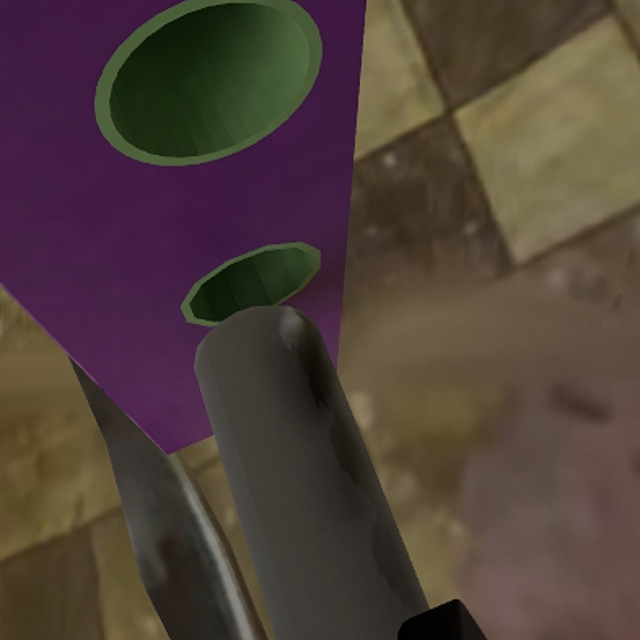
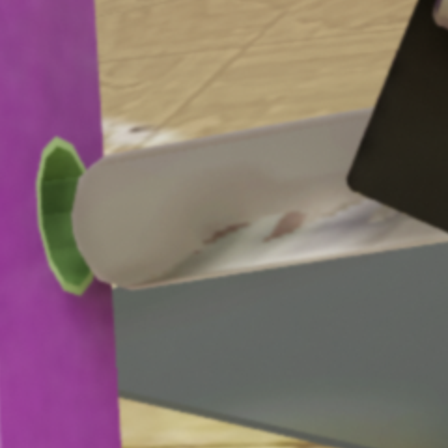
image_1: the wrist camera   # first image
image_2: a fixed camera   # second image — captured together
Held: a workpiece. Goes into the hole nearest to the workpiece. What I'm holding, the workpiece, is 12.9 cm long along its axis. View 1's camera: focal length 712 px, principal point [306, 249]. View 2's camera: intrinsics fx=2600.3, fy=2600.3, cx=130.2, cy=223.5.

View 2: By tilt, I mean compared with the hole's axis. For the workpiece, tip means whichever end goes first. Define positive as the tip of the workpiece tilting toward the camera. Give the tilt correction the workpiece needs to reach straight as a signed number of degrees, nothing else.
3.6

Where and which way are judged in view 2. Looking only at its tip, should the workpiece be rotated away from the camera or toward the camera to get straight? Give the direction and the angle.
Toward the camera, 3.6°

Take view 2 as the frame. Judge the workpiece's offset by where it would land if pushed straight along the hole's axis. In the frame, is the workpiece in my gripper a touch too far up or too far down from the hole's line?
down

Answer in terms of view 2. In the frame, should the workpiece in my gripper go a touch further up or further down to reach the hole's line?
up

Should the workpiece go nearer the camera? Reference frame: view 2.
No

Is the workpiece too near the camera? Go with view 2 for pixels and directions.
Yes
